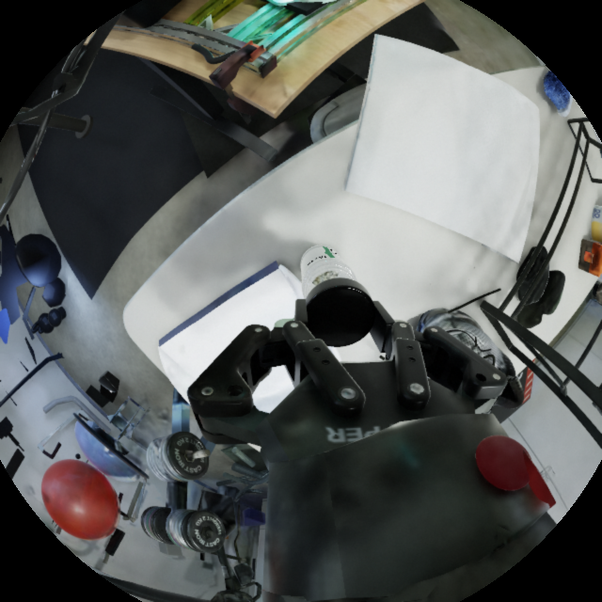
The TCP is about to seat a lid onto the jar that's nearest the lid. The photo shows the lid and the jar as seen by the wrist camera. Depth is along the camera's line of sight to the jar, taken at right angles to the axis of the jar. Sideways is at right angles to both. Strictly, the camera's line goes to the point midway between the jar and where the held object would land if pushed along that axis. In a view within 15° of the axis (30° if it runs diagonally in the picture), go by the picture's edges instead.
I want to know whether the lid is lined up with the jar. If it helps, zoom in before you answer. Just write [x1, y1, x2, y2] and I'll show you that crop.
[280, 230, 410, 360]
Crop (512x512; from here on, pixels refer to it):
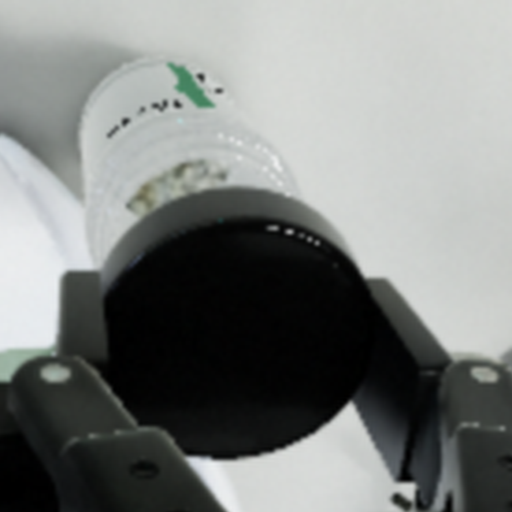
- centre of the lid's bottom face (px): (228, 311)
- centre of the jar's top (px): (205, 249)
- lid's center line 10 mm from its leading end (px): (235, 341)
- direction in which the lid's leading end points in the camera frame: [0.02, -0.49, 0.87]
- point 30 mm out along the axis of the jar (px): (229, 311)
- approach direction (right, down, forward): [-0.01, -0.38, 0.93]
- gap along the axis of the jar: 21 mm
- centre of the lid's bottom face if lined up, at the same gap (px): (221, 290)
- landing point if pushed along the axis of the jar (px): (211, 269)
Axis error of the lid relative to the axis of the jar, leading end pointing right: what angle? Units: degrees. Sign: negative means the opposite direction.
4
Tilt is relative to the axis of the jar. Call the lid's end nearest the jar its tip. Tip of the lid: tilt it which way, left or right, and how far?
4° to the left
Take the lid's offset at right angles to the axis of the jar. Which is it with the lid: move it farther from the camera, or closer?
Move it closer to the camera, 4 mm.
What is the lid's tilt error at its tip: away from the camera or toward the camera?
The tip is off by 6° toward the camera.
